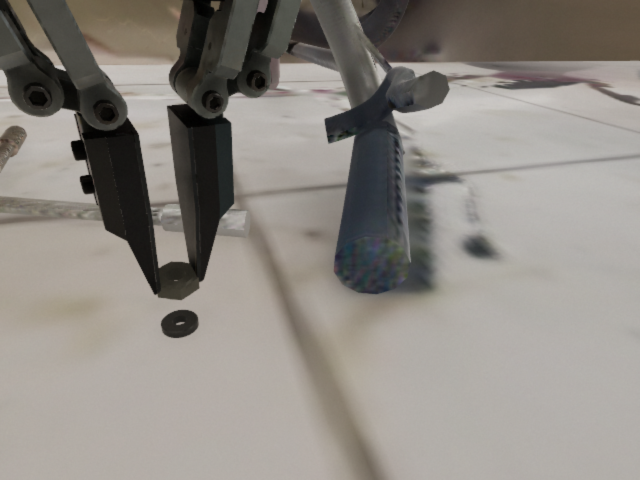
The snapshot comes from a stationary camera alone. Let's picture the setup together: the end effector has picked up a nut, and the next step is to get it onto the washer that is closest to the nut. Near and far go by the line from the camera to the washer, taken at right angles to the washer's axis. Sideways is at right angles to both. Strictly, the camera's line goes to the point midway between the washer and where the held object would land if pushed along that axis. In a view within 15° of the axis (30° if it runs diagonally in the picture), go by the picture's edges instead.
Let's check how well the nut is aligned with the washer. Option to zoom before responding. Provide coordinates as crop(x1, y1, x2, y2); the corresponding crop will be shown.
crop(120, 260, 220, 360)
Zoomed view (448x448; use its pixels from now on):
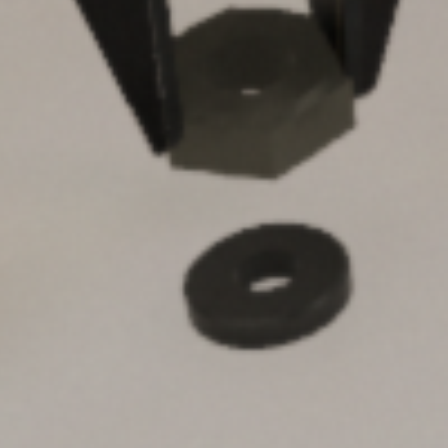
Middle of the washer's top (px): (266, 269)
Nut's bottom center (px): (256, 122)
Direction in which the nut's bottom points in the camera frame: [-0.09, 0.82, 0.57]
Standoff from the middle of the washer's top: 12.4 mm
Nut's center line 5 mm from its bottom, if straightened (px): (248, 69)
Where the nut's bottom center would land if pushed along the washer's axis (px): (275, 245)
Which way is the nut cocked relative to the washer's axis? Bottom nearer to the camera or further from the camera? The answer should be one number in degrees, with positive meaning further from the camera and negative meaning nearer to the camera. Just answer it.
7
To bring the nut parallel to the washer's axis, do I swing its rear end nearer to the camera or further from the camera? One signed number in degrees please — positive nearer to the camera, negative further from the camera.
-7
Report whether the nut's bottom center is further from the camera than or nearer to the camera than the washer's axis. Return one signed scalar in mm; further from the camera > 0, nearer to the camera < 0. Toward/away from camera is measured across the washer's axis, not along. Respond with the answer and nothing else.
2.9
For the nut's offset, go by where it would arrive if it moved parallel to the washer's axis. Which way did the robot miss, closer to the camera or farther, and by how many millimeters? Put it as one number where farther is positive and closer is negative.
+2.9 mm
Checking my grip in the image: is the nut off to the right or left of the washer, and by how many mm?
Right, 1.0 mm
